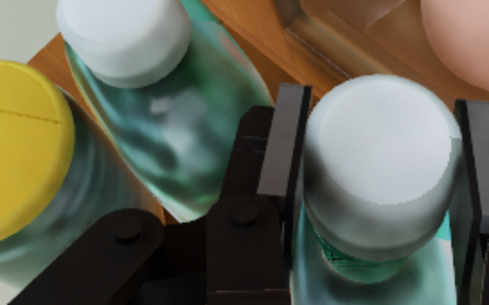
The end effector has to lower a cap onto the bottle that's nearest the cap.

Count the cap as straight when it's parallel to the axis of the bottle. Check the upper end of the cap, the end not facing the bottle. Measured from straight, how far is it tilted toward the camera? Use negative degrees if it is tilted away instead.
-2°
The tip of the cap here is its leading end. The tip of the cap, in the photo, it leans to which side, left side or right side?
left
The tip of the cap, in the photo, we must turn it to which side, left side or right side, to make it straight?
right
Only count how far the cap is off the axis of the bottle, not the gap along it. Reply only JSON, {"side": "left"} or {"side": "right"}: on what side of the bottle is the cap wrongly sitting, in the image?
{"side": "right"}
